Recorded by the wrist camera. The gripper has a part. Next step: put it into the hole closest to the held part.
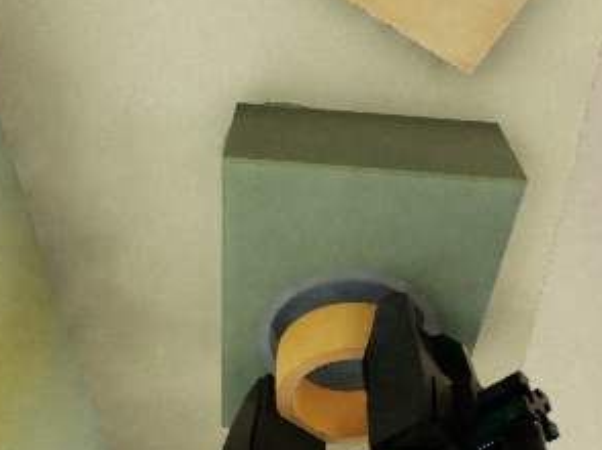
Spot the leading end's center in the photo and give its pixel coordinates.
[350, 355]
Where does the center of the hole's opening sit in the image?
[348, 341]
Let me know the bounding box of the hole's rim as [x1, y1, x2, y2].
[268, 279, 429, 395]
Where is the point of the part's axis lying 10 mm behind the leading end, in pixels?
[352, 383]
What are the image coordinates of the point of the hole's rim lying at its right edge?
[429, 339]
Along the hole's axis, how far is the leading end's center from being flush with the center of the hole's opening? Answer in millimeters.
2.6 mm
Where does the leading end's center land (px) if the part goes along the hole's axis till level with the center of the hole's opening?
[349, 348]
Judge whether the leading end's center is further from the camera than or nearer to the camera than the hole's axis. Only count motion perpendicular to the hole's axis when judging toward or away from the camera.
further
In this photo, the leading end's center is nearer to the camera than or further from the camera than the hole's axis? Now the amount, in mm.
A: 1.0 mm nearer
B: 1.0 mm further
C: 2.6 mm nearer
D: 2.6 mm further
D
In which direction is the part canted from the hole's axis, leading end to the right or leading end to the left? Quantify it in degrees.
1° left
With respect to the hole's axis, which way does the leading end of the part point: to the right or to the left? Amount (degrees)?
1° left
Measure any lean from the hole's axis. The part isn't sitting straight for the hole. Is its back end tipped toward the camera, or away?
Away
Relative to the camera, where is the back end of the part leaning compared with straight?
Away from the camera
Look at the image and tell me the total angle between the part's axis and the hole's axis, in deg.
4
